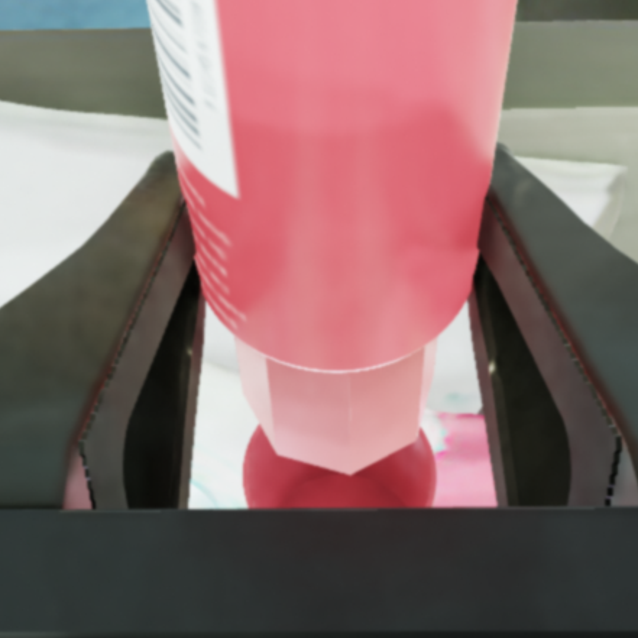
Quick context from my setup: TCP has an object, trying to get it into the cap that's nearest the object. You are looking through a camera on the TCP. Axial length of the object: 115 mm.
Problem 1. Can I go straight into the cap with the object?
No. Shift the object 3.2 mm further from the camera. Then push it straight in.
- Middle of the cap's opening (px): (338, 471)
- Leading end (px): (338, 384)
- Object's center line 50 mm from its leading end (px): (333, 184)
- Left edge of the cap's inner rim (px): (247, 474)
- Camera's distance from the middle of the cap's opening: 22.3 cm
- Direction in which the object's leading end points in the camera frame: [0.06, 0.62, 0.78]
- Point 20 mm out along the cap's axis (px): (336, 419)
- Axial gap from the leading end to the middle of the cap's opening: 37.7 mm
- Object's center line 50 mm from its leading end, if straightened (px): (328, 182)
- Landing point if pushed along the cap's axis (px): (343, 488)
